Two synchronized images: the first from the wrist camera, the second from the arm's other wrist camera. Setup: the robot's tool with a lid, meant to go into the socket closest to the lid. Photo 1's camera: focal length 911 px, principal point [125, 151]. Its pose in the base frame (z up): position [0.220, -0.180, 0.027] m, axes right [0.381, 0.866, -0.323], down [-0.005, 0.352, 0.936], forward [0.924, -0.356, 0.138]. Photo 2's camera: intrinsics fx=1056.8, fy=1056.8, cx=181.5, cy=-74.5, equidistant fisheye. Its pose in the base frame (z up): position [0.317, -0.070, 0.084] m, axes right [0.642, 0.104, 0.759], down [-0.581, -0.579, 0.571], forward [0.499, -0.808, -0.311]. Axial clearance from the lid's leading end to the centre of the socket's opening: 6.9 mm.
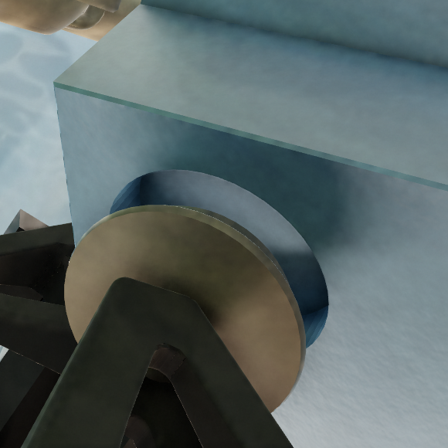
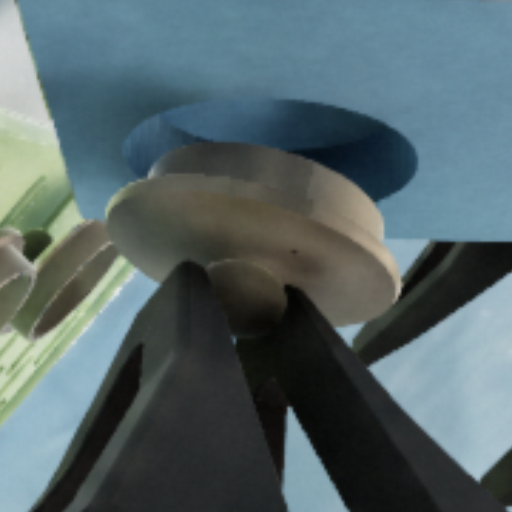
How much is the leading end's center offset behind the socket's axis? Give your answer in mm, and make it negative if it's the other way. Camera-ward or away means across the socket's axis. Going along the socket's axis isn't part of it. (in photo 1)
-0.4

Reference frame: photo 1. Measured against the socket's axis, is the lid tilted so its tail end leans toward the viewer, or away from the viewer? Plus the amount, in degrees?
toward, 13°

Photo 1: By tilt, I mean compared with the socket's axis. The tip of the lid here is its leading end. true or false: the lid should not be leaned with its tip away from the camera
true

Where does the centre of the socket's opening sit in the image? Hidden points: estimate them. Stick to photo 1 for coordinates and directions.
[212, 270]

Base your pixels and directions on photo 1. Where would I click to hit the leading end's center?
[197, 293]

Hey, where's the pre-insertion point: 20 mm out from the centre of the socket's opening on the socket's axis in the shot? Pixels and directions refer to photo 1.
[161, 343]

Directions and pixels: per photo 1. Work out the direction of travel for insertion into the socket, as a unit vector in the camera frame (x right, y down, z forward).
[0.50, -0.54, 0.68]

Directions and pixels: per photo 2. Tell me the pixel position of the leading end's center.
[266, 204]

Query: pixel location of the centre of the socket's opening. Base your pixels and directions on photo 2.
[270, 164]

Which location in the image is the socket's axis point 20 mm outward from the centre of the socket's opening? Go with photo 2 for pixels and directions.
[263, 288]

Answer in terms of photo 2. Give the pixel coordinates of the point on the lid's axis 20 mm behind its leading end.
[230, 324]

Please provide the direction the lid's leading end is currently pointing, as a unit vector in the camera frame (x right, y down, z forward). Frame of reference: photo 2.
[0.29, -0.72, 0.63]

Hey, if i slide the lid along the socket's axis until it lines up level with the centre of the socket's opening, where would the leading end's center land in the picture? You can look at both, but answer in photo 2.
[268, 163]

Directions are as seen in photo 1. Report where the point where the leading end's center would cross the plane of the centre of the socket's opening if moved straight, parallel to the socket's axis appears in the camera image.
[214, 269]
